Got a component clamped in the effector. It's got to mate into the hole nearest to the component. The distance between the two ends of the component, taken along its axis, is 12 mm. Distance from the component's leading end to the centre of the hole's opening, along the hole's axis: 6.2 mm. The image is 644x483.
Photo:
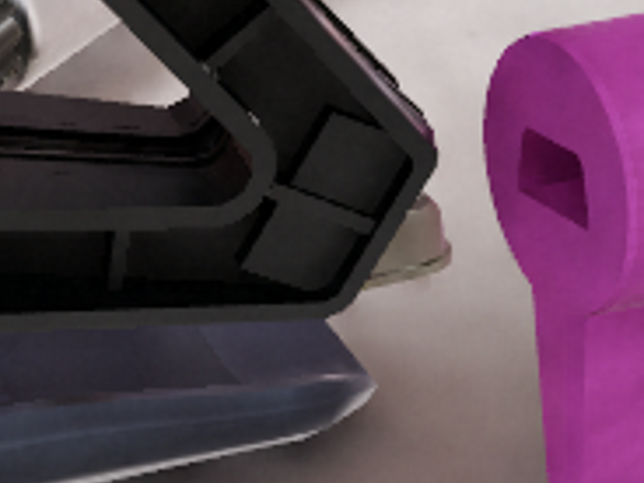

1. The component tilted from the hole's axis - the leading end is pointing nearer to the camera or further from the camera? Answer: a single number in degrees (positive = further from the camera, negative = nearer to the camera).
-0.7
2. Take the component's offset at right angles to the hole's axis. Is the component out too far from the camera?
Yes
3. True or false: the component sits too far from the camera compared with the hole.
True
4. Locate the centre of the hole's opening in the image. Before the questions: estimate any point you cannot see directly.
[552, 175]
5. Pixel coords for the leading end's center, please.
[439, 216]
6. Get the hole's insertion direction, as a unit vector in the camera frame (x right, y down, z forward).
[0.94, -0.16, 0.29]
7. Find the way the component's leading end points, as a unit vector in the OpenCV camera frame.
[0.94, -0.19, 0.28]
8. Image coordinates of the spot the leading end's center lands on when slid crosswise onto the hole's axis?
[468, 192]
